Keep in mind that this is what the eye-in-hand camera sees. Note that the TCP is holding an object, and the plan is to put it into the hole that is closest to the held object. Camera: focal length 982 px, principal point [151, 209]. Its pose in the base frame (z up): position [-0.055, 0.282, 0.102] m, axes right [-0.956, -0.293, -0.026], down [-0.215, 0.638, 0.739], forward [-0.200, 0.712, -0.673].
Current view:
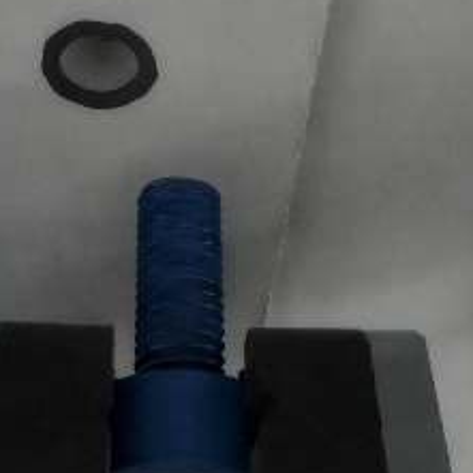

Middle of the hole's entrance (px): [98, 66]
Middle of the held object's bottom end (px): [179, 196]
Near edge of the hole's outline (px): [99, 34]
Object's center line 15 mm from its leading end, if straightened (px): [178, 320]
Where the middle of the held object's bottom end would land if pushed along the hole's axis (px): [180, 70]
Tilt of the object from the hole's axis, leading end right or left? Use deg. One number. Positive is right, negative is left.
-1
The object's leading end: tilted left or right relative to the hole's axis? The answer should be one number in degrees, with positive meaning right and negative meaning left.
-1
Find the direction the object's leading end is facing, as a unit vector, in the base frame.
[0.06, -0.19, -0.98]
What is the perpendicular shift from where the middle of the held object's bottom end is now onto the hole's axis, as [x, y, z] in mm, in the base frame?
[8.8, 2.4, 0.0]
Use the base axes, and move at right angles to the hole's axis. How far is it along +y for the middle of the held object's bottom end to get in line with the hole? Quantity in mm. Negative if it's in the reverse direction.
2
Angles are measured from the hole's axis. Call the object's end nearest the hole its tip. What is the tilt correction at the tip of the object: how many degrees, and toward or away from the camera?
12° away from the camera
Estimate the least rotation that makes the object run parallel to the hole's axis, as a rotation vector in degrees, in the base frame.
[11, 4, 0]
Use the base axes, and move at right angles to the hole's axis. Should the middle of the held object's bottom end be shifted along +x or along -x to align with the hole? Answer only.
+x
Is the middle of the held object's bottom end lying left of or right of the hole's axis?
Right
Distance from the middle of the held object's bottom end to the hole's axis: 9 mm
